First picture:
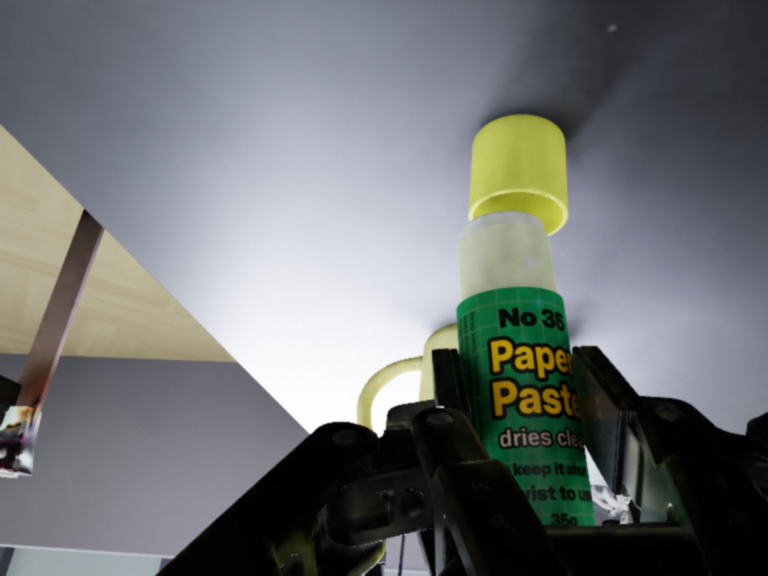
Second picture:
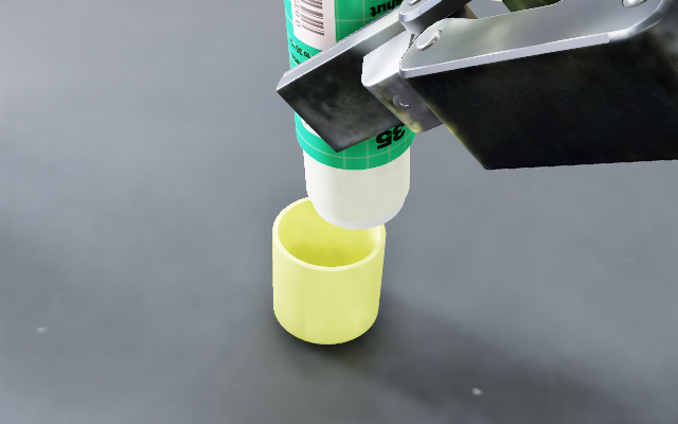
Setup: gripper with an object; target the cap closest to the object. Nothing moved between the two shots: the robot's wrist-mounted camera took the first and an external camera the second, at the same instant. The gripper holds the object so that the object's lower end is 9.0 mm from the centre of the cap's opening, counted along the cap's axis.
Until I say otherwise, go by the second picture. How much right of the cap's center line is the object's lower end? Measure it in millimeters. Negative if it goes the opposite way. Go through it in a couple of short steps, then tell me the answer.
Leading end at [358, 196], cap at [329, 231]
Gap along the axis ≈ 9.0 mm
Pushed straight in, it lands at [356, 222]
Its miss has a component of 26.8 px right
Scale that way ≈ 3.7 px/mm
Offset = 26.8 / 3.7 = 7.2 mm
Final answer: 7.2
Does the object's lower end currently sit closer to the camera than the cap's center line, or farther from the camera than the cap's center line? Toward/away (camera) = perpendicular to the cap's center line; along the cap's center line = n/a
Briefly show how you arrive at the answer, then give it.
The second picture: leading end at [358, 196], cap at [329, 231]
The first picture: leading end at [500, 230], cap at [517, 217]
Let g be the gap along the axis, d the offset away from the second picture's camera, and s the offset to the right in the second picture
s ≈ 7.2 mm
In the second picture it looks 9.5 mm out along the axis: 0.74 g + 0.67 d - 0.01 s = 9.5
In the first picture it looks -4.8 mm across the axis (right is positive): -1.0 d - 0.07 s = -4.8
Solving: g = 9.0 mm, d = 4.3 mm
Final answer: Farther
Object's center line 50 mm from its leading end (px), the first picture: [518, 396]
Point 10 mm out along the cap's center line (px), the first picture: [517, 245]
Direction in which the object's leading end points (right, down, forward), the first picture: [-0.02, -0.92, 0.40]
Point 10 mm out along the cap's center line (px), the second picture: [330, 203]
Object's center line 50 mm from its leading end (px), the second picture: [352, 47]
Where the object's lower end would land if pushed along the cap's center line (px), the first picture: [501, 205]
